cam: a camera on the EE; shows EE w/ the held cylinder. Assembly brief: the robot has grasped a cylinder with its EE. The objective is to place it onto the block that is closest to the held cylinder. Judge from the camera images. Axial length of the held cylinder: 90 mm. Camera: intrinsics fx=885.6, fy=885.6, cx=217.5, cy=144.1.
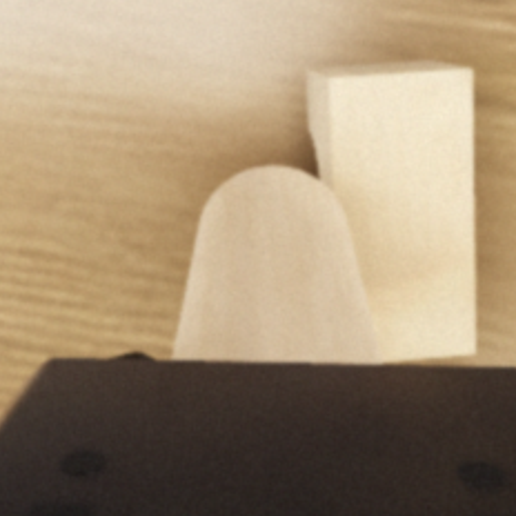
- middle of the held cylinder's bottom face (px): (272, 235)
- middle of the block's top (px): (405, 220)
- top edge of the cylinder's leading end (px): (273, 164)
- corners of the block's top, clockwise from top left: (327, 77), (473, 67), (477, 355), (339, 366)
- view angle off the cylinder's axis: 22 degrees
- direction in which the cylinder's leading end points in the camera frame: [0.05, -0.28, 0.96]
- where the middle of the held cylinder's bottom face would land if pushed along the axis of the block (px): (269, 228)
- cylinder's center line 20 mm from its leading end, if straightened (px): (286, 264)
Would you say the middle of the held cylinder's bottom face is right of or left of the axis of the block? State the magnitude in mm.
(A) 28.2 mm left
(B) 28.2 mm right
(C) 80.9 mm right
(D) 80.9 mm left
A
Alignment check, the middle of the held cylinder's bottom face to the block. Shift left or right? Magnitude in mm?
28.2 mm right
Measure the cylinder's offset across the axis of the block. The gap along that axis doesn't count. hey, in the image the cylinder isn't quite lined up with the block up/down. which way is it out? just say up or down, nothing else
down
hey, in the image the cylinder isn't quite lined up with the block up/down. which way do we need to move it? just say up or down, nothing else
up
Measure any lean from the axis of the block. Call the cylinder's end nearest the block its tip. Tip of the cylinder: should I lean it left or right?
Left.
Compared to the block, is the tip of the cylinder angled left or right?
Right.
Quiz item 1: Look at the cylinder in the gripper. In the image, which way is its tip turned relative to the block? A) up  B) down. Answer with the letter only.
A
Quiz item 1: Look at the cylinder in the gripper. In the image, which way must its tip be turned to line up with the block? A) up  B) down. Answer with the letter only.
B
